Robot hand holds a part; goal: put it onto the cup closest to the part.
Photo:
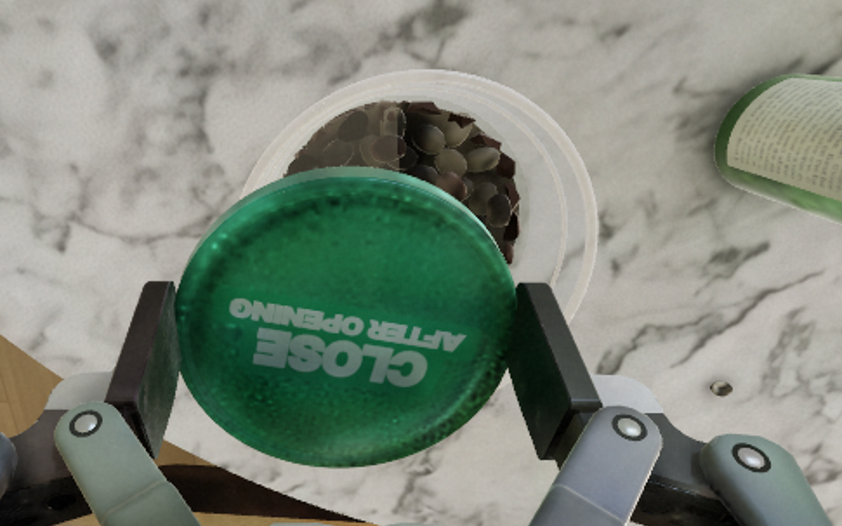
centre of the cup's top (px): (411, 268)
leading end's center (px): (342, 330)
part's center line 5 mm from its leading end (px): (343, 341)
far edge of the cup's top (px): (440, 414)
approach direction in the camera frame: [0.02, -0.45, 0.89]
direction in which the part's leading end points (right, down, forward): [0.01, -0.53, 0.85]
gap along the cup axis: 11.1 mm
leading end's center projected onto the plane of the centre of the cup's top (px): (340, 312)
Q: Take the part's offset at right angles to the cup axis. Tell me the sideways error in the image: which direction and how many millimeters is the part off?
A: Left, 21.2 mm
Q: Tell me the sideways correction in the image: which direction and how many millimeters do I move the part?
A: Right, 21.2 mm
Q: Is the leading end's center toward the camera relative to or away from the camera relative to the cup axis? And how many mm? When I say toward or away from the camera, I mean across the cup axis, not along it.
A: 8.0 mm away
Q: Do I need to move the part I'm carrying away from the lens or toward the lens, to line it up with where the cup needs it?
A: I need to move it toward the lens.
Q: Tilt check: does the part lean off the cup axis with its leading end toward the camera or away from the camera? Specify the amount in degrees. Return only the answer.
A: 6° toward
